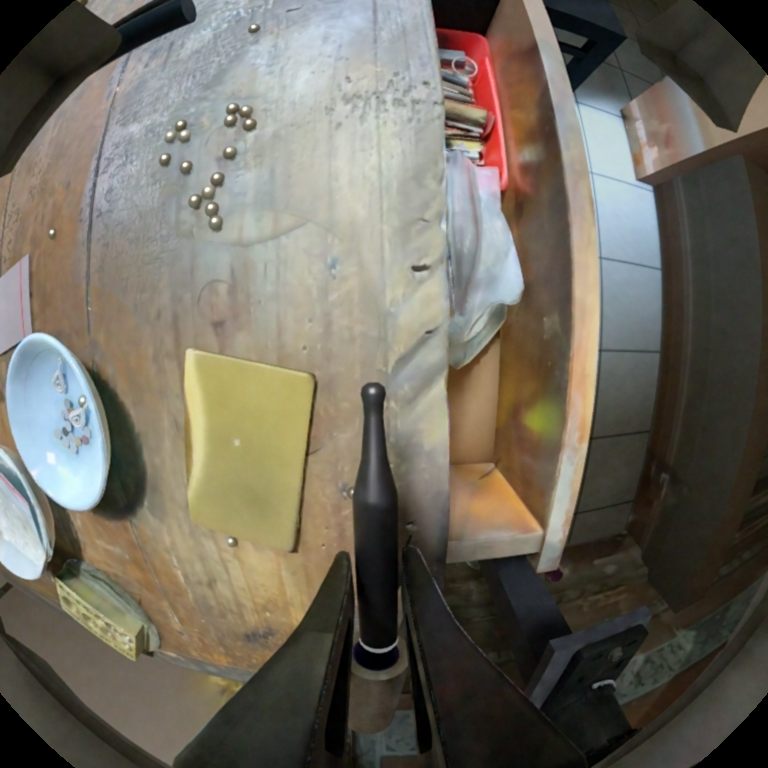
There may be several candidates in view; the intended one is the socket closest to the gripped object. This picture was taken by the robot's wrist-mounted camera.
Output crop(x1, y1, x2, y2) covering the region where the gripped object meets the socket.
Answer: crop(310, 500, 500, 690)
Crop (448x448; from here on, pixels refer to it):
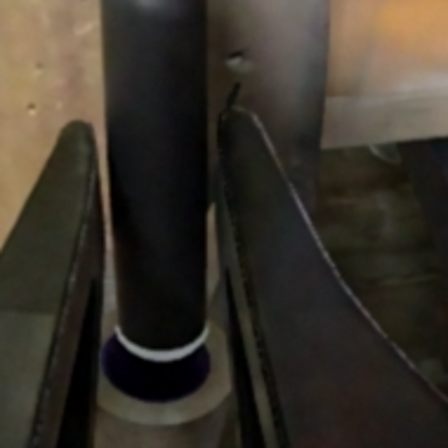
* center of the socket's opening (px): [156, 360]
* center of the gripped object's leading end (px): [162, 337]
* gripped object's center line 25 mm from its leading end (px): [158, 213]
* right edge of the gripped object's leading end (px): [204, 338]
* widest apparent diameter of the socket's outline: 100 px
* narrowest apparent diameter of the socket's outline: 75 px
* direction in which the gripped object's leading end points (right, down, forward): [0.01, 1.00, 0.06]
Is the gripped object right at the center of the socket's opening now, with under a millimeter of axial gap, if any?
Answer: no
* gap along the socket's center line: 1.15 cm
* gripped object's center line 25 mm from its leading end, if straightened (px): [177, 231]
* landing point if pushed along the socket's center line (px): [157, 375]
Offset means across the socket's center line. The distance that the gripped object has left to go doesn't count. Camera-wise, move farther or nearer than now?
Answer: Farther
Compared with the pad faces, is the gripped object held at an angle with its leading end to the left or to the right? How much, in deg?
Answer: 0°
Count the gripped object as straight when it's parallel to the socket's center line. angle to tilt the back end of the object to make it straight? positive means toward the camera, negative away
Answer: +7°
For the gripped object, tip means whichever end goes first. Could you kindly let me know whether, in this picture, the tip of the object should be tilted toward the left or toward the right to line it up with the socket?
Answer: The tip should be tilted toward the left.
